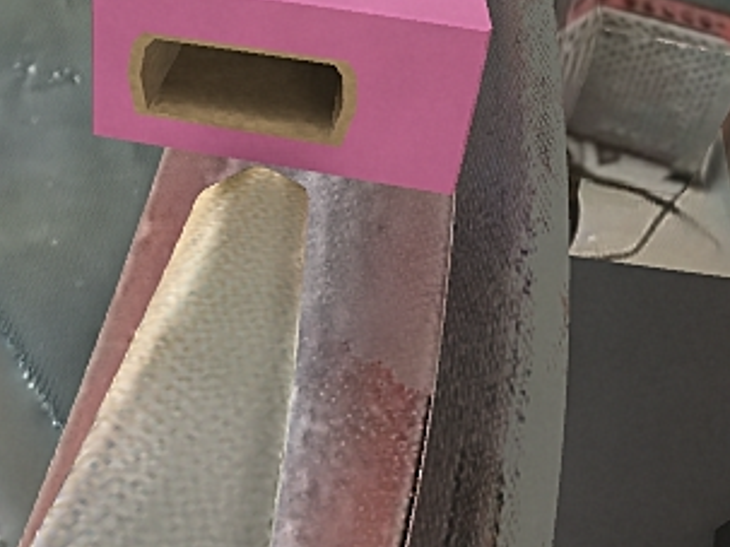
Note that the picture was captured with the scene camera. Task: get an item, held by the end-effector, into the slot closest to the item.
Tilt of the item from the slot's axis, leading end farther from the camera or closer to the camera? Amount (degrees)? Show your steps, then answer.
If it were straight, the item would be seen about 34° from end-on
It's seen about 35° from end-on
Its tail end leans 35 - 34 = 1° farther from the camera, so its leading end points closer to the camera
=> closer, 1 degree
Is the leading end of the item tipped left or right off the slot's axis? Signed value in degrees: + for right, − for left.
-1
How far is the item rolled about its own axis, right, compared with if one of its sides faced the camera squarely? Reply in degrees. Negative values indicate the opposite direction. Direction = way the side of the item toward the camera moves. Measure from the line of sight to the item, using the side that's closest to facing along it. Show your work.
Across its leading end, its midline runs from (240, 167) to (297, 177)
Square to the camera, that would run from (240, 165) to (296, 179)
So it's rolled about 5° left
=> -5
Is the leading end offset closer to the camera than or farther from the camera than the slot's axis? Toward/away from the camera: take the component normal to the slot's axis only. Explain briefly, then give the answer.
Leading end at (268, 172), slot at (240, 88)
Gap along the axis ≈ 1.8 mm
Pushed straight in, it lands at (271, 162)
Its miss has a component of 61.1 px farther from the camera
Scale that way ≈ 8.97 px/mm
Offset = 61.1 / 8.97 = 6.8 mm
=> farther
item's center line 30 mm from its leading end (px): (202, 407)
